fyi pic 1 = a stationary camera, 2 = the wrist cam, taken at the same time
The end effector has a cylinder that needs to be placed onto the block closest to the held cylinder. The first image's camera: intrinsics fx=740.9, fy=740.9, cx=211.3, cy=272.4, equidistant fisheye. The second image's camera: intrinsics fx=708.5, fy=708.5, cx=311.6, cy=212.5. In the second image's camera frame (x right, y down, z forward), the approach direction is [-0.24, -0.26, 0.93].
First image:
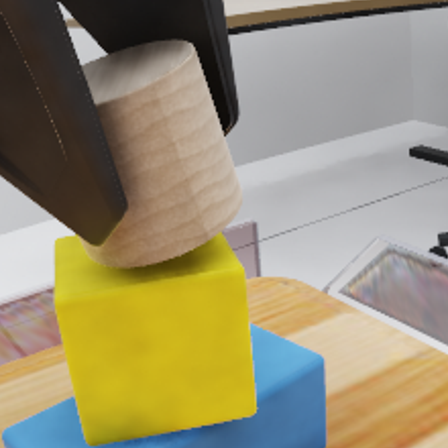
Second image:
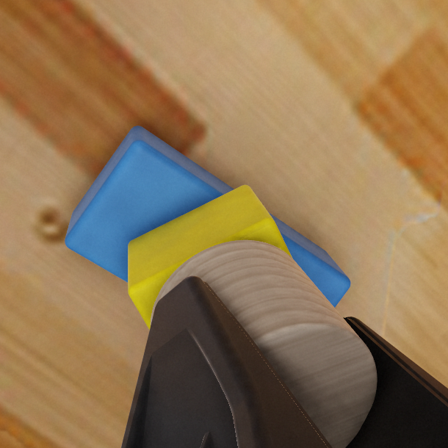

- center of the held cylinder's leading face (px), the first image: (163, 219)
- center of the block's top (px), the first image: (140, 250)
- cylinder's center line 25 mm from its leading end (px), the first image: (115, 96)
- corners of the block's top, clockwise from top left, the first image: (52, 236), (210, 209), (246, 266), (52, 300)
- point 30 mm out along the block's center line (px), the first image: (117, 90)
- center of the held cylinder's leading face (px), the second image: (231, 312)
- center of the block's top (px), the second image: (237, 323)
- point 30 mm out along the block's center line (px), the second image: (264, 400)
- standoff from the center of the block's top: 5 mm
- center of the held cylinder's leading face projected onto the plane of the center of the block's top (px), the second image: (227, 302)
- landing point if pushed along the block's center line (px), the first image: (166, 246)
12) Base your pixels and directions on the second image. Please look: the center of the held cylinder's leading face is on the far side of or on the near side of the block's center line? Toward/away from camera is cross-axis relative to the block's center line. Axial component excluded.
near side
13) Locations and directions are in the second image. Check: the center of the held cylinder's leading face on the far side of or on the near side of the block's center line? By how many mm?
near side, 5 mm
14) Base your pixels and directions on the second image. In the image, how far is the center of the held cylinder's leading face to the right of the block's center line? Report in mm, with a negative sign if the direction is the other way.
0
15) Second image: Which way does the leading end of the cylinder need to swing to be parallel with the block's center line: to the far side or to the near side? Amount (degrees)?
far side, 12°
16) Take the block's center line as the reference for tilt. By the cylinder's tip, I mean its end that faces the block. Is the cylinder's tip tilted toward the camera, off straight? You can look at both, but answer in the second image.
Yes.
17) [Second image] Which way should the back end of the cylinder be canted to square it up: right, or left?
It should be canted left.
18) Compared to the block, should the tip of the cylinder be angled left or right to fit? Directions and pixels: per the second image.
Right.
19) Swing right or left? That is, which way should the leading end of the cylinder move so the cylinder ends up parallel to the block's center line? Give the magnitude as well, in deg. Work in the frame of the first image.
left, 13°
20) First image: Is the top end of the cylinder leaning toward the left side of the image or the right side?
Left side
